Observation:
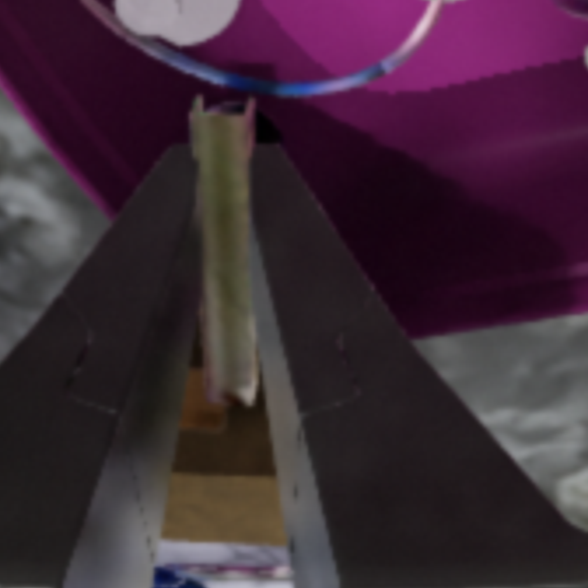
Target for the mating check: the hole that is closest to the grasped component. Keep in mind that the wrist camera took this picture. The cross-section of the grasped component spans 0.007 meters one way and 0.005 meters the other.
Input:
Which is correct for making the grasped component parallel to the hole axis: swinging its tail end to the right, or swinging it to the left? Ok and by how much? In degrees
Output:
Left, 2°
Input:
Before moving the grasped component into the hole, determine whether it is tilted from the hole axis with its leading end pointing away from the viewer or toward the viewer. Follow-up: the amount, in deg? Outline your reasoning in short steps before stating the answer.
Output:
Leading end at (231,393)
30 mm back along its center line: (225,228)
If it were straight, that would be at (221,254)
The difference has a component of 27.3 px away from the viewer
At about 5.51 px/mm, that's 27.3 / 5.51 = 5.0 mm
Its tail end leans asin(5.0 / 30) = 10° that way, so its leading end points toward the viewer
Answer: Toward, 10°
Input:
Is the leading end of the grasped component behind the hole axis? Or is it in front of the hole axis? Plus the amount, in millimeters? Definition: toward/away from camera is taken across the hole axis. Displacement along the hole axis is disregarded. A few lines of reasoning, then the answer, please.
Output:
Leading end at (231,393), hole at (182,398)
Gap along the axis ≈ 1.2 mm
Pushed straight in, it lands at (231,397)
Its miss has a component of 4.0 px toward the viewer
Scale that way ≈ 5.37 px/mm
Offset = 4.0 / 5.37 = 0.7 mm
Answer: In front, 0.7 mm
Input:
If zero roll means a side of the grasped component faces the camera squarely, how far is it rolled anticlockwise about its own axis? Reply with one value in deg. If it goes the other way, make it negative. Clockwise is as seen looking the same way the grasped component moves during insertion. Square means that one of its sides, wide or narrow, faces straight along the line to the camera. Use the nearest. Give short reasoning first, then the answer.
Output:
Across its leading end, its midline runs from (208,390) to (254,395)
Square to the camera, that would run from (207,394) to (255,392)
So it's rolled about 12° clockwise
Answer: -12
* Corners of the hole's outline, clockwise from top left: (145,369), (226,372), (221,429), (137,425)
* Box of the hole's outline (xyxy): [137, 369, 226, 429]
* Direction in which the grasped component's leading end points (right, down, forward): [0.03, 0.83, 0.56]
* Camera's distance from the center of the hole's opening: 16.6 cm
